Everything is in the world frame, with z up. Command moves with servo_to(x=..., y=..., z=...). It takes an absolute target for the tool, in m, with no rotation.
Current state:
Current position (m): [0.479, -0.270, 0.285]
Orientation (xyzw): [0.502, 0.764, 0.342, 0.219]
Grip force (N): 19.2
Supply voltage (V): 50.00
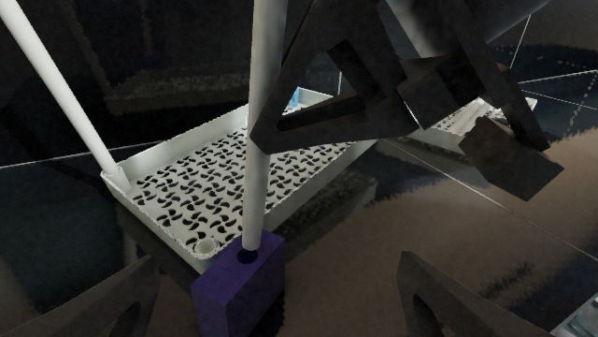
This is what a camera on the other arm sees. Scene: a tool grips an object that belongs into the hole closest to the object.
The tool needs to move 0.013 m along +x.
servo_to(x=0.492, y=-0.270, z=0.285)
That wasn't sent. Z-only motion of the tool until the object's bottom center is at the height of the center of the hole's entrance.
servo_to(x=0.479, y=-0.270, z=0.277)
